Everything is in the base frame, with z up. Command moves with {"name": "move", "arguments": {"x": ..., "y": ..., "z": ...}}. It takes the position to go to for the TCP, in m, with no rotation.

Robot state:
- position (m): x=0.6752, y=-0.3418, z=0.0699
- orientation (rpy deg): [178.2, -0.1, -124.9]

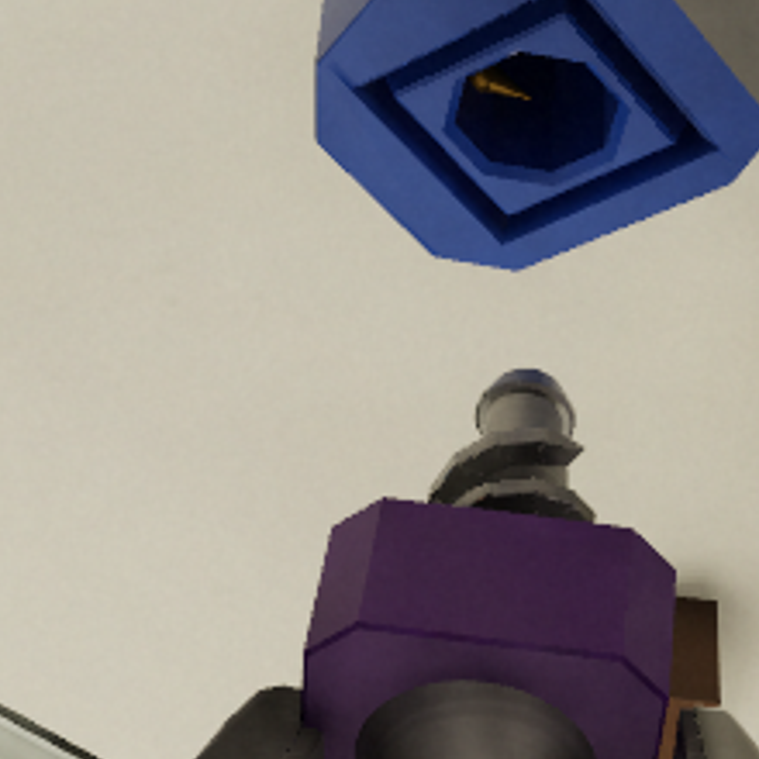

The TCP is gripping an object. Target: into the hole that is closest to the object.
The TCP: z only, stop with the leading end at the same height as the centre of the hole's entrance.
{"name": "move", "arguments": {"x": 0.6752, "y": -0.3418, "z": 0.0454}}
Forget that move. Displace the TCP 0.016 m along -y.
{"name": "move", "arguments": {"x": 0.6752, "y": -0.3578, "z": 0.0699}}
